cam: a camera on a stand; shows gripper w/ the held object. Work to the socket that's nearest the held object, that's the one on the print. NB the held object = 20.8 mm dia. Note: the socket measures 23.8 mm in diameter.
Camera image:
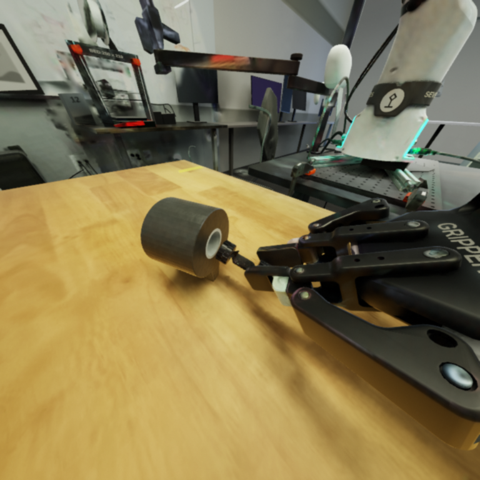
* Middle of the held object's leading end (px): (221, 249)
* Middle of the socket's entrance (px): (214, 243)
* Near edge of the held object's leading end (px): (218, 248)
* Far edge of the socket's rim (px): (218, 245)
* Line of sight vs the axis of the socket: 66°
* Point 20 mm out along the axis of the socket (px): (233, 249)
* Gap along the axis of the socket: 6.0 mm
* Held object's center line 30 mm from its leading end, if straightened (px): (250, 258)
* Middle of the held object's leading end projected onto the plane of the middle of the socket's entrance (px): (215, 247)
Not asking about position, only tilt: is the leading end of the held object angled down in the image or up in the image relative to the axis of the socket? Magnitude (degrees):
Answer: Up, 12°
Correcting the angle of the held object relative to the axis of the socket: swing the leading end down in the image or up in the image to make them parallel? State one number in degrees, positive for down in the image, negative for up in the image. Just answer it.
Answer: 12
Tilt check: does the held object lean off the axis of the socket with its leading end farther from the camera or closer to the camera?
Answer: Closer
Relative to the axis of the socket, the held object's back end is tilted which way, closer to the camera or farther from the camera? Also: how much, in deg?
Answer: Farther, 9°
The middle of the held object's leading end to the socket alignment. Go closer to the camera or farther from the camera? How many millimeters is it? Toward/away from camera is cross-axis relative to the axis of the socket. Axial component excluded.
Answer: Hard to tell from this view: probably between 8.0 mm closer and 2.0 mm farther. I'd look again from closer, or from another side.
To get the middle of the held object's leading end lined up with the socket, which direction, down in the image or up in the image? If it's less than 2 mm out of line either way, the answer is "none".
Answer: Up
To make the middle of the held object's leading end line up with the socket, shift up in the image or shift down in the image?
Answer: Up
